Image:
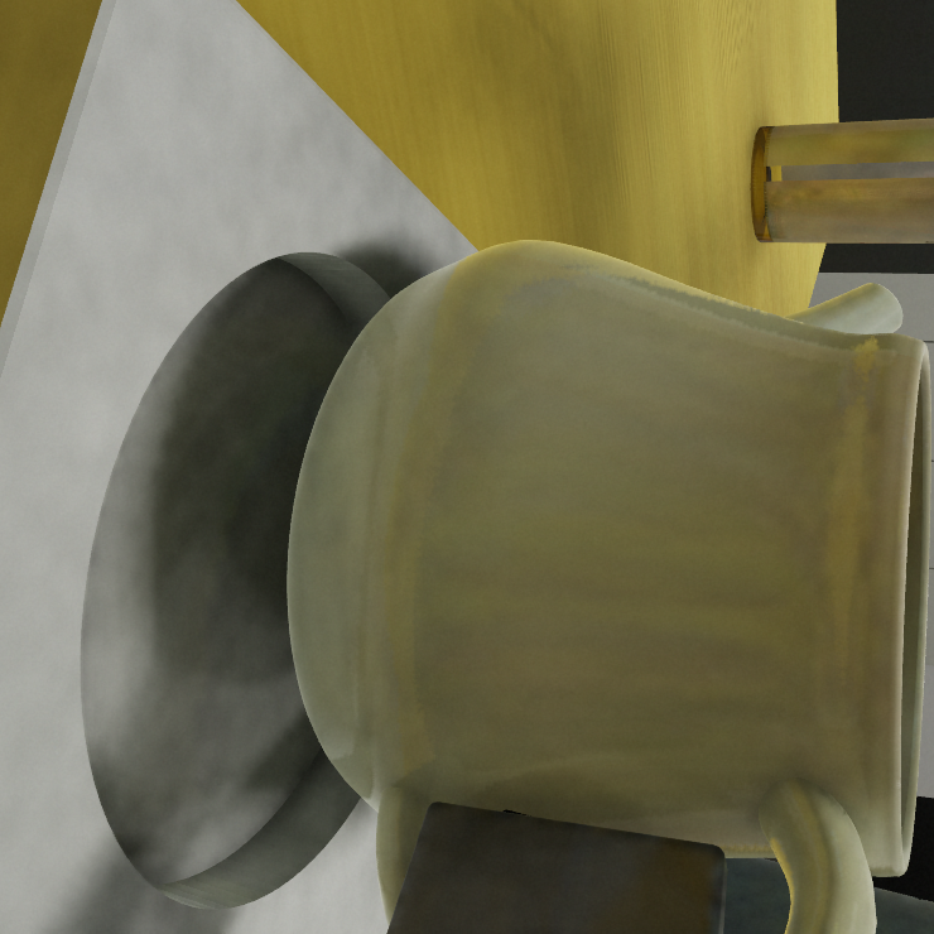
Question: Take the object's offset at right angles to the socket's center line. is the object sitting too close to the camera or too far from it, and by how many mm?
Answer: too far from the camera, 21.6 mm
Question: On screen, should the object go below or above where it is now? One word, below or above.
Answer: below
